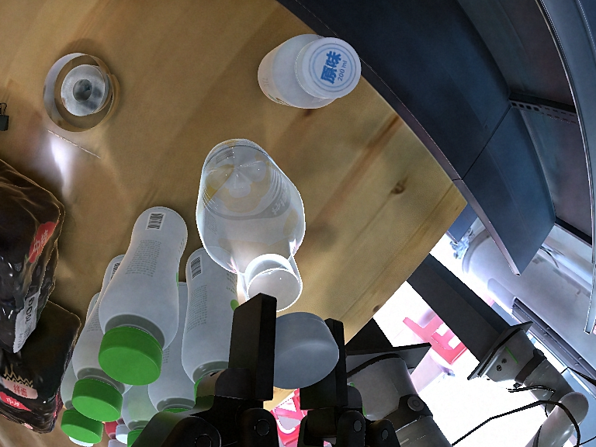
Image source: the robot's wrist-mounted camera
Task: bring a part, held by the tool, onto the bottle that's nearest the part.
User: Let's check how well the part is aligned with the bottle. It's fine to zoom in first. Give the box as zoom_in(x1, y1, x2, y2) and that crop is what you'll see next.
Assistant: zoom_in(180, 200, 380, 400)
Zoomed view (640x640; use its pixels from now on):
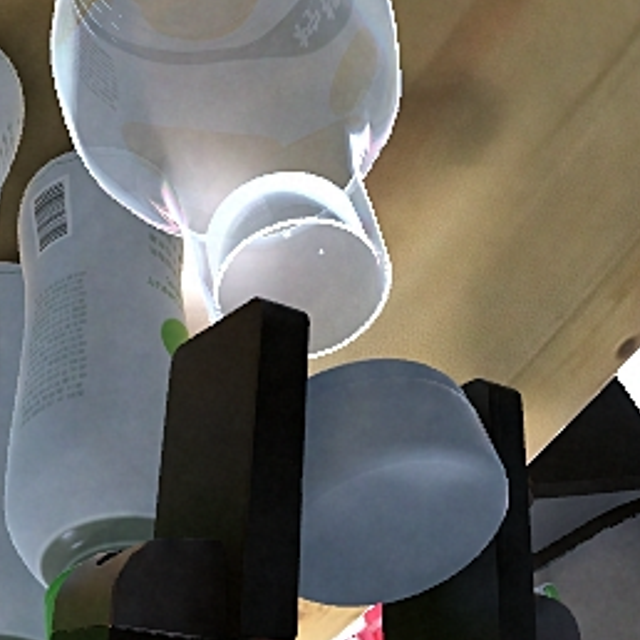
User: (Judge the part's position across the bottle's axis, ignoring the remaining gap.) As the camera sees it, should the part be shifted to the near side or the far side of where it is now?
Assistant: the near side
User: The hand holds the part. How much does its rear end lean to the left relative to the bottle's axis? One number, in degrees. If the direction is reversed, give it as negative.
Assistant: -2
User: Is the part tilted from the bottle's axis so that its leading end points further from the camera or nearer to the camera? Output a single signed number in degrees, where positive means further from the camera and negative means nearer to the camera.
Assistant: 2
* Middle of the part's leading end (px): (356, 448)
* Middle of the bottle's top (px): (300, 291)
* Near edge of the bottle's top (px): (275, 216)
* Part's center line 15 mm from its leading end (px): (393, 537)
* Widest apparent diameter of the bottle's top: 189 px
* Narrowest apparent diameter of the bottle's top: 145 px
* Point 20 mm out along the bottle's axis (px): (337, 398)
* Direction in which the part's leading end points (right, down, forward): [-0.29, -0.39, 0.87]
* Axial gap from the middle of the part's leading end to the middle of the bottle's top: 16.9 mm
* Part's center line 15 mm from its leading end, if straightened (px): (390, 541)
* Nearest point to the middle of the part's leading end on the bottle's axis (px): (330, 380)
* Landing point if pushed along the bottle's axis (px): (325, 359)
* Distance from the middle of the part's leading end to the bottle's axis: 13.1 mm
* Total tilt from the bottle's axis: 2°
